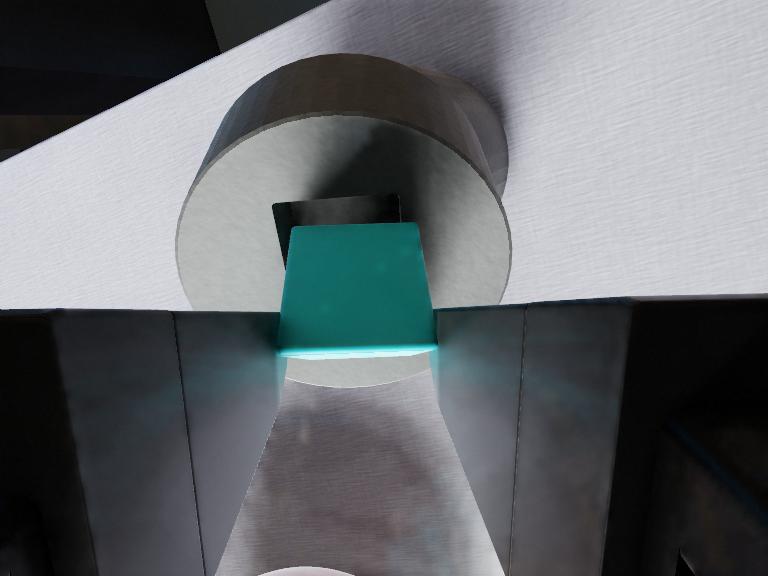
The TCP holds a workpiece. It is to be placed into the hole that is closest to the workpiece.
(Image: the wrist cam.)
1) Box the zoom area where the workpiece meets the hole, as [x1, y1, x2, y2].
[110, 130, 540, 560]
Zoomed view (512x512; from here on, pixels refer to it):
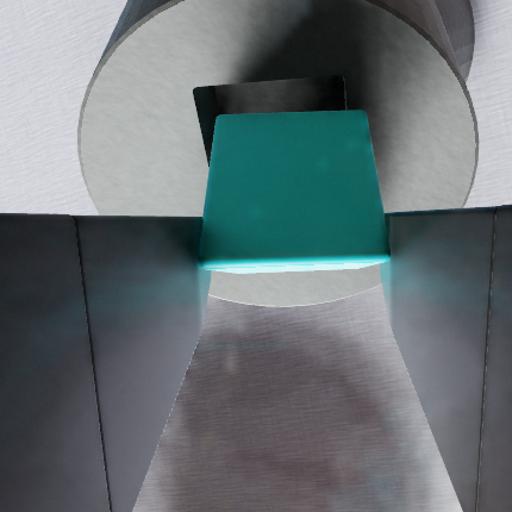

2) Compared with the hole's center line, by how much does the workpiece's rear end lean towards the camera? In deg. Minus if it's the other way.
-1

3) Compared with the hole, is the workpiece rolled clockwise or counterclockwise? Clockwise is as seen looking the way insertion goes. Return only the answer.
Clockwise

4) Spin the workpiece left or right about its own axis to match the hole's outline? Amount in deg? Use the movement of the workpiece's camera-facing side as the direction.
4° left

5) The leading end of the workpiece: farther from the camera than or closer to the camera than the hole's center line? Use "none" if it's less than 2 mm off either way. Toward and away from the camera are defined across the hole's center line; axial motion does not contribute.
Farther

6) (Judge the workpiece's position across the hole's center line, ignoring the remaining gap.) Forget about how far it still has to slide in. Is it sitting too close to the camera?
No

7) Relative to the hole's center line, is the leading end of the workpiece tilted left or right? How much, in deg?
1° left

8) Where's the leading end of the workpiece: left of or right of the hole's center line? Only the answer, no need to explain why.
Right

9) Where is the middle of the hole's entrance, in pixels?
(280, 170)

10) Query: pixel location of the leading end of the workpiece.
(295, 194)

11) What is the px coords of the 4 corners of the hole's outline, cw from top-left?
(191, 87), (344, 74), (356, 241), (226, 251)

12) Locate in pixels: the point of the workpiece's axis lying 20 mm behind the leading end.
(296, 262)

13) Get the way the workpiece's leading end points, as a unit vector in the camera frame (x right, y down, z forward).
[-0.05, -0.62, 0.79]

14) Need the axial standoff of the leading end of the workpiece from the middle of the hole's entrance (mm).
3

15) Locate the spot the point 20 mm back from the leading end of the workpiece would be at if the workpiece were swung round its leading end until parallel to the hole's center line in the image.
(294, 261)

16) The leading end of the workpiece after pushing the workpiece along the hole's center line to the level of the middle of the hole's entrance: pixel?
(295, 185)

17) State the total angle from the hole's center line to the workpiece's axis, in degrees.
1

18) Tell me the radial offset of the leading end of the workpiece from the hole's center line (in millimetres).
5
